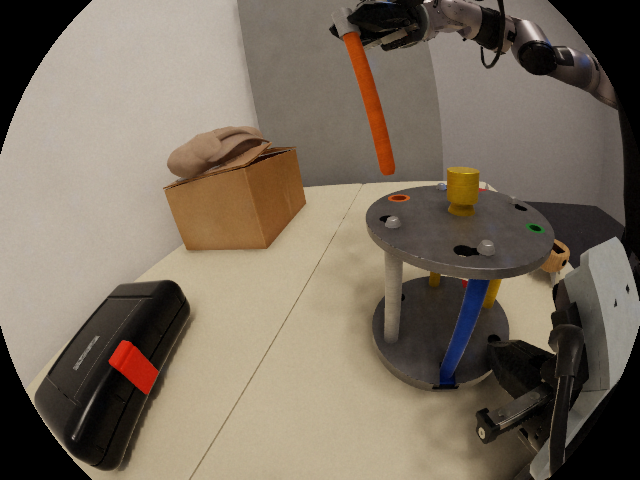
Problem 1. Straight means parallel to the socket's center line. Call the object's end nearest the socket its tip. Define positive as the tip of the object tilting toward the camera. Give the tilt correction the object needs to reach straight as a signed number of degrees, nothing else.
-2
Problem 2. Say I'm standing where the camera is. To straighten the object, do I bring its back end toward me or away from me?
Toward
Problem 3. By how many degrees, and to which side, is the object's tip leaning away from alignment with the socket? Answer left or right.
6 degrees, right
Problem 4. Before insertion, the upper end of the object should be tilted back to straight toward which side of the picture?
Right
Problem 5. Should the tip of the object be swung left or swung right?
It should be swung left.
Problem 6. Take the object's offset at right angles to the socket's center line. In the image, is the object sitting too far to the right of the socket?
No
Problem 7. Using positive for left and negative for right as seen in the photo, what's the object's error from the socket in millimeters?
+6.7 mm
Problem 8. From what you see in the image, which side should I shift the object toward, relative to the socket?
The right
